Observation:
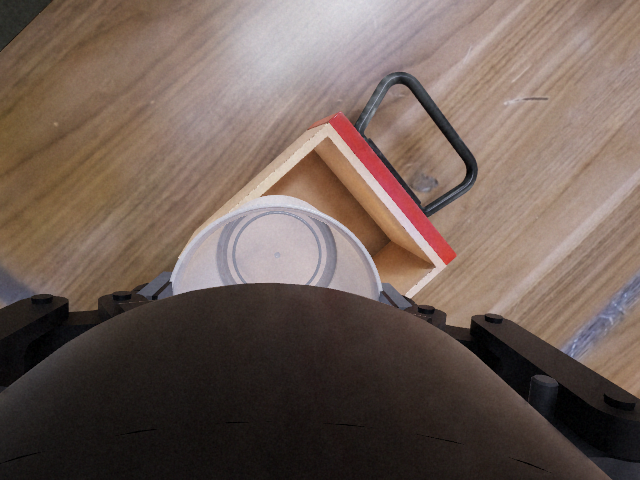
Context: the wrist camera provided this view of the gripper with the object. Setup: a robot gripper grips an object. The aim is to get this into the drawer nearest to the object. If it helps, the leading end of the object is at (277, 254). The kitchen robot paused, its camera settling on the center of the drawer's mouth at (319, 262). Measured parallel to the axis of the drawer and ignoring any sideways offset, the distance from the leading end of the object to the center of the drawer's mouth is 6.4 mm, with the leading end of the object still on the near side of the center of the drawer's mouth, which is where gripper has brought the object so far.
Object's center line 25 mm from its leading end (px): (277, 265)
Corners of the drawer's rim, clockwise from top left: (190, 258), (327, 135), (436, 266), (312, 378)
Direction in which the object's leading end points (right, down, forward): [-0.09, -0.17, 0.98]
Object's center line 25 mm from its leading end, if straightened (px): (280, 265)
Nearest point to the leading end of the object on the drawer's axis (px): (321, 265)
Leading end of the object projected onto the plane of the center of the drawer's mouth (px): (276, 252)

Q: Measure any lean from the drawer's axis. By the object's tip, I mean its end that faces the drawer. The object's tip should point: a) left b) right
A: a

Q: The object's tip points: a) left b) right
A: b

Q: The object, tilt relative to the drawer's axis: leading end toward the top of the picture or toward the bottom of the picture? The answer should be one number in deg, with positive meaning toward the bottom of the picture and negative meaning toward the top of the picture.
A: 1

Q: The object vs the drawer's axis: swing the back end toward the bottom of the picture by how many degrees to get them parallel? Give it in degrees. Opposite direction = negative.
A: 1

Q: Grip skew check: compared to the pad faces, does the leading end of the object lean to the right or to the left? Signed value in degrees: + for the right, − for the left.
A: -1

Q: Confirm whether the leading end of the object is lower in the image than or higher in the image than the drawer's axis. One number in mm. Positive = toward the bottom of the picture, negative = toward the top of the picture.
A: -7

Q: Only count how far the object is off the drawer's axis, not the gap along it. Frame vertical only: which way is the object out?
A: Toward the top
